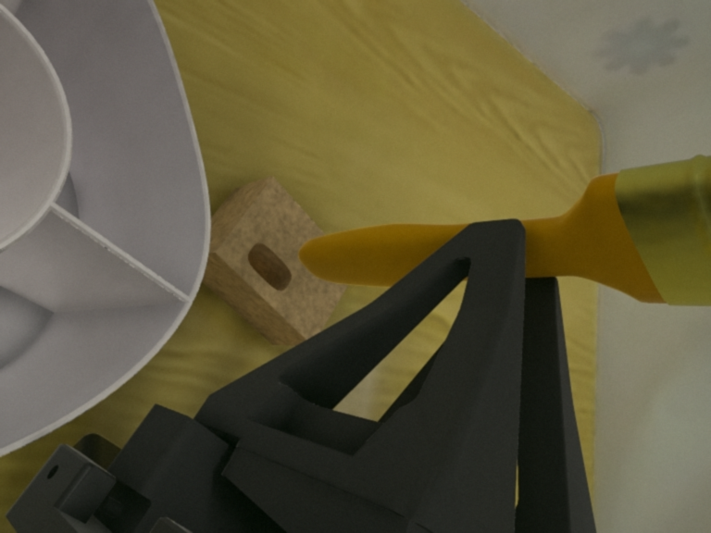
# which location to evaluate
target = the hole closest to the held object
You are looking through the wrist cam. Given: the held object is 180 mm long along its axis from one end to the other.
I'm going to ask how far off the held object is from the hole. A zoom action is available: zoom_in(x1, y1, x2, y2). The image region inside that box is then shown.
zoom_in(100, 90, 440, 430)
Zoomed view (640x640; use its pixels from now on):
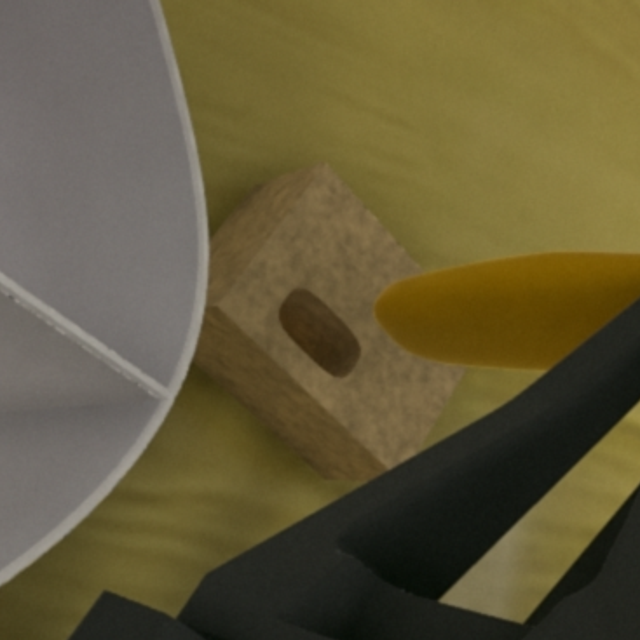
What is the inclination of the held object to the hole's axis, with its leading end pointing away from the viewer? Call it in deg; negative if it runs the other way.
1
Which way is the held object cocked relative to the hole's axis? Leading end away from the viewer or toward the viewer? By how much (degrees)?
1° away
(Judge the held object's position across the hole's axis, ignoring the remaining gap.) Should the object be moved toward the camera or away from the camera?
away from the camera
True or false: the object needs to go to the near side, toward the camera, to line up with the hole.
False
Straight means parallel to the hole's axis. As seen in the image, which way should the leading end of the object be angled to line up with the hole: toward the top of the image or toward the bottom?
bottom
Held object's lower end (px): (390, 323)
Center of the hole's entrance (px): (320, 333)
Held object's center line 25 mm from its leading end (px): (479, 318)
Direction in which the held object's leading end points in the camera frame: [-0.67, 0.03, 0.74]
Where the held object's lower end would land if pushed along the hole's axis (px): (295, 337)
